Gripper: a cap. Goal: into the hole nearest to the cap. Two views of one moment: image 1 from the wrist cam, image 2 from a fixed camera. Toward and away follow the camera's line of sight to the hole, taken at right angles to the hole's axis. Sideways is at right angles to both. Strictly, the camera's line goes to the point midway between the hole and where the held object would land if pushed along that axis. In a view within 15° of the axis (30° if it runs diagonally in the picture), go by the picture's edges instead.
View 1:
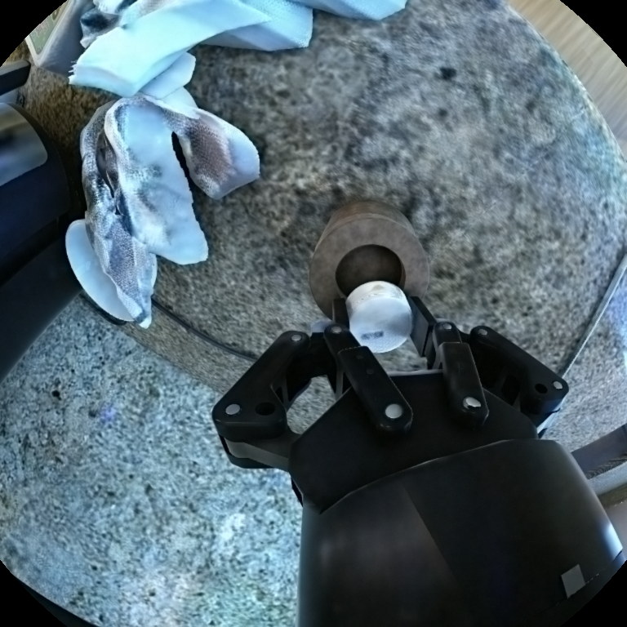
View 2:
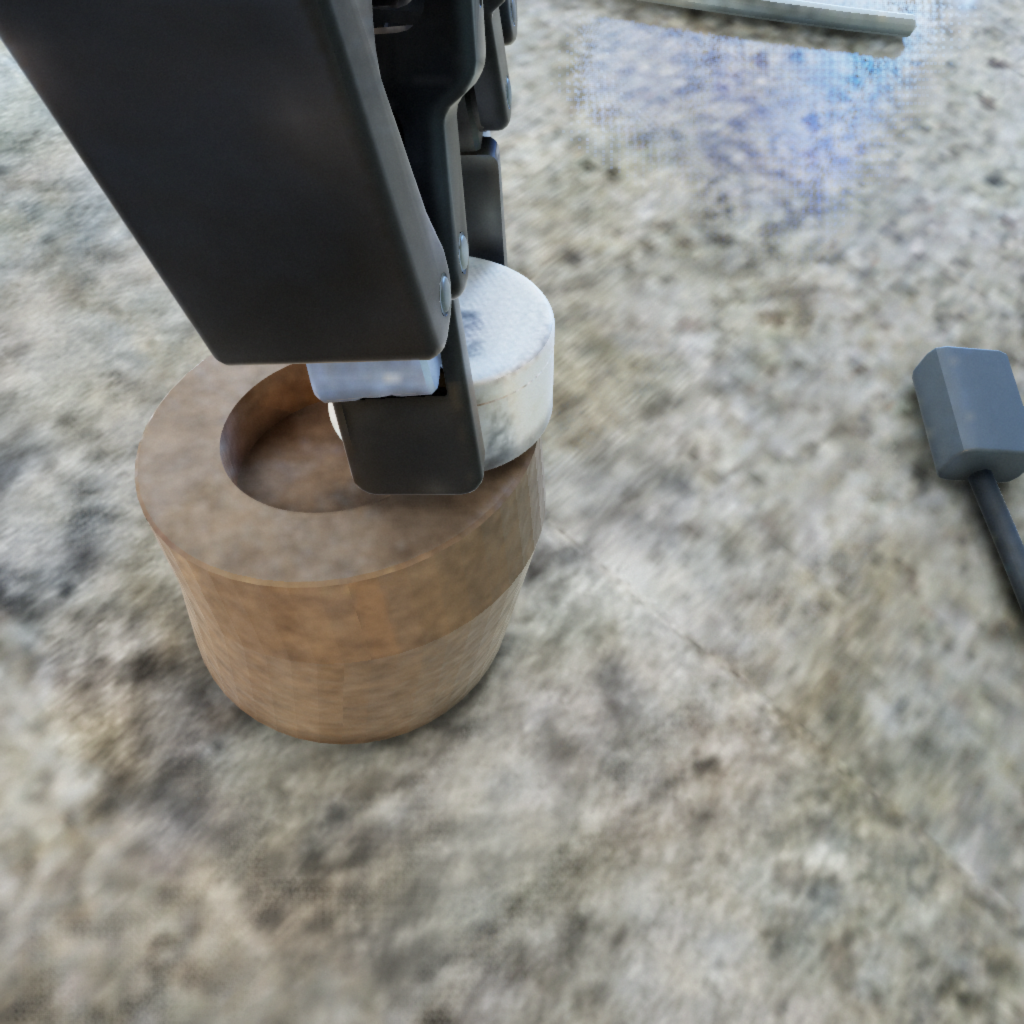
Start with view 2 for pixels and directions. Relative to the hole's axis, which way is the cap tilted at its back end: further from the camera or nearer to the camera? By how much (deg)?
0°

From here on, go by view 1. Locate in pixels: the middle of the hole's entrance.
[370, 279]

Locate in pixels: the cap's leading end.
[375, 309]

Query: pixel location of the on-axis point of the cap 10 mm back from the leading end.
[378, 318]

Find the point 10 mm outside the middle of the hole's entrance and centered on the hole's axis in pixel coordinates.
[372, 285]

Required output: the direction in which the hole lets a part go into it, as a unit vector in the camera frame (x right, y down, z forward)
[0.08, -0.46, 0.88]

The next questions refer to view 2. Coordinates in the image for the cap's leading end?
[441, 400]

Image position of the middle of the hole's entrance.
[337, 425]

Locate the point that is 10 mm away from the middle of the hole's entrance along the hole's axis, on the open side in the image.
[326, 384]

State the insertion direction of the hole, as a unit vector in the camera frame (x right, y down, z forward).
[0.08, 0.67, 0.74]

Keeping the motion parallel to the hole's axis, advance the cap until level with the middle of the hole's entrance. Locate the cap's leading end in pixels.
[442, 411]

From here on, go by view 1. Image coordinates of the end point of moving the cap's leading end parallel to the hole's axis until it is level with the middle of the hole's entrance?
[375, 308]
